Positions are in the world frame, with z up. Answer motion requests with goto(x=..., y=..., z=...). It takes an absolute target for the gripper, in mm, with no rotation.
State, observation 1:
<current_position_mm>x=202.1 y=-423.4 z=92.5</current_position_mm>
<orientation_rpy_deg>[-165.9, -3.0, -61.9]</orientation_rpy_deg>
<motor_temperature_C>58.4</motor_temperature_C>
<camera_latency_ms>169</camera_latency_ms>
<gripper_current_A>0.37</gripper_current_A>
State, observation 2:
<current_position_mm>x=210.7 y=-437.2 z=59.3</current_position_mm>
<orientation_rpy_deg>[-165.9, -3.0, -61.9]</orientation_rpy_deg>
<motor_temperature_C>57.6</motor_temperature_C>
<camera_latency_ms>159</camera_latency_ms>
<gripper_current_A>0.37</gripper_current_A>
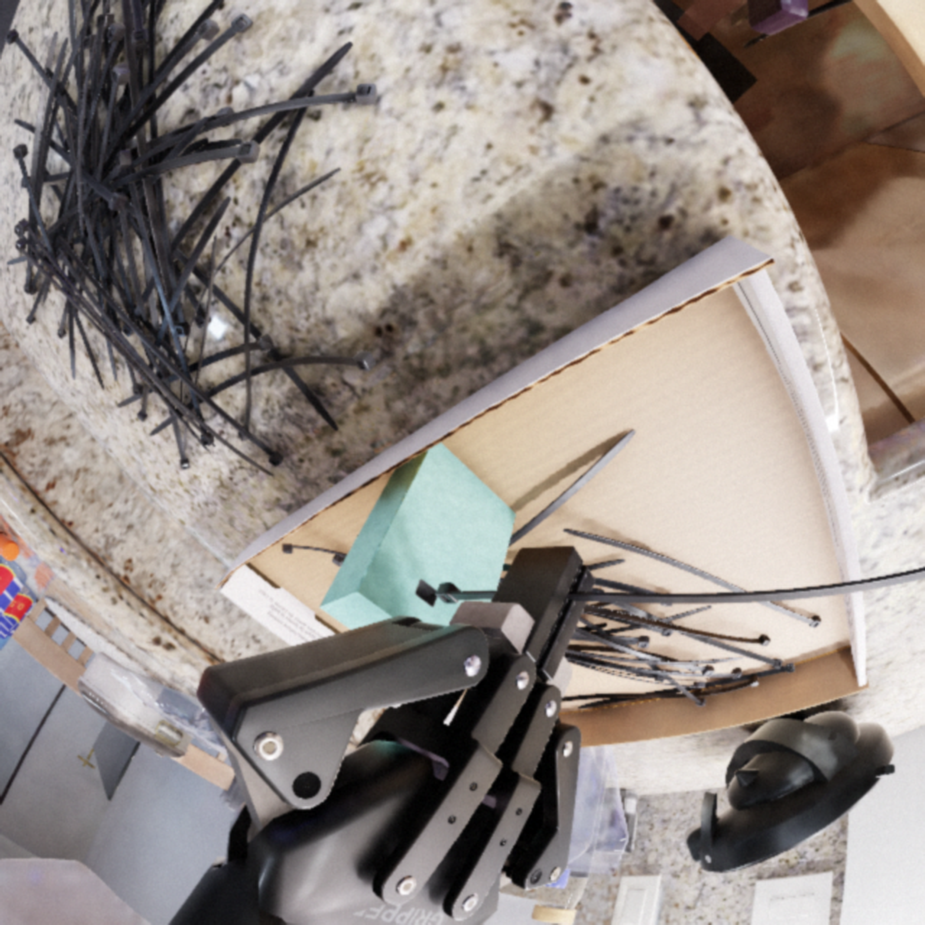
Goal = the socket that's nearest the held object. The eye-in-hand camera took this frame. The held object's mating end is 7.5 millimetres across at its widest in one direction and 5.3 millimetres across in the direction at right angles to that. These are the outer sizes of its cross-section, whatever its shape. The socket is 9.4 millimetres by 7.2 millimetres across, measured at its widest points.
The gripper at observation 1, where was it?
x=202.1 y=-423.4 z=92.5
